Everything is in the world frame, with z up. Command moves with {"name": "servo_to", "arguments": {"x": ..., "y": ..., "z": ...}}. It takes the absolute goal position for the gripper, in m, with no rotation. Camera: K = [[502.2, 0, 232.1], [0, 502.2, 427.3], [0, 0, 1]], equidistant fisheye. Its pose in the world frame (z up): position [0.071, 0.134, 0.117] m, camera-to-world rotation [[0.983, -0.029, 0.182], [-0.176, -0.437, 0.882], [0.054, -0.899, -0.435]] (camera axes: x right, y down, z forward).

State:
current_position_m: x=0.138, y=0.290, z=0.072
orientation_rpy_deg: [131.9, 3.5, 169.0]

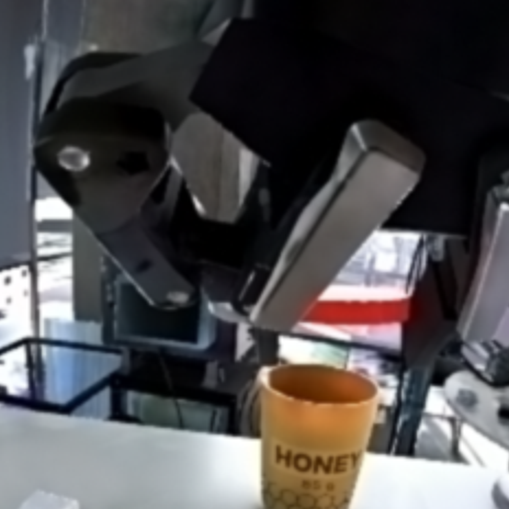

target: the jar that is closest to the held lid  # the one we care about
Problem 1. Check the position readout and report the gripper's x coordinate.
0.138 m

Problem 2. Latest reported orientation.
[131.9, 3.5, 169.0]
